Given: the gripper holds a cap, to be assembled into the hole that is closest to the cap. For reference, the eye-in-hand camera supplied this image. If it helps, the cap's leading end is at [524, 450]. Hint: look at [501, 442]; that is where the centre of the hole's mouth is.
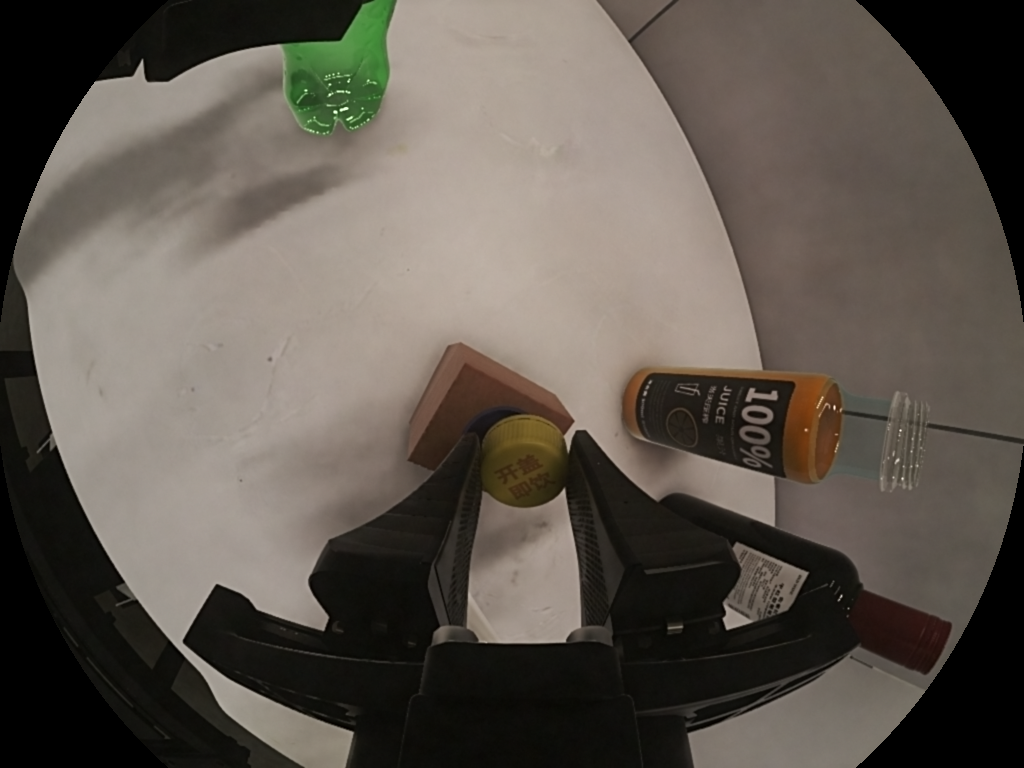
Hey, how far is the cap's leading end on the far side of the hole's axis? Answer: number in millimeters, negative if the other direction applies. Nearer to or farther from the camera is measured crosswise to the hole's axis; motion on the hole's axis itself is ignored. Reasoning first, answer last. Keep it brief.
Leading end at [524, 450], hole at [501, 442]
Gap along the axis ≈ 21.8 mm
Pushed straight in, it lands at [512, 422]
Its miss has a component of 15.5 px towards the camera
Scale that way ≈ 2.0 px/mm
Offset = 15.5 / 2.0 = 7.8 mm
=> -7.8
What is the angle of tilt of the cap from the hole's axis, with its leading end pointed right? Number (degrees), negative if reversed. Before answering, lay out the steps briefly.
Leading end at [524, 450]
10 mm back along its center line: [524, 467]
If it were straight, that would be at [530, 466]
The difference has a component of 6.3 px left
At about 2.94 px/mm, that's 6.3 / 2.94 = 2.1 mm
Its tail end leans asin(2.1 / 10) = 12° that way, so its leading end points right
=> 12
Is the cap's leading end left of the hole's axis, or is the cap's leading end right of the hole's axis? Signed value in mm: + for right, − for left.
7.5
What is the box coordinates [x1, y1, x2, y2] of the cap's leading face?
[482, 414, 566, 483]
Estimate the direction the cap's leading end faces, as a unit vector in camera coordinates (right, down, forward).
[0.02, -0.41, 0.91]
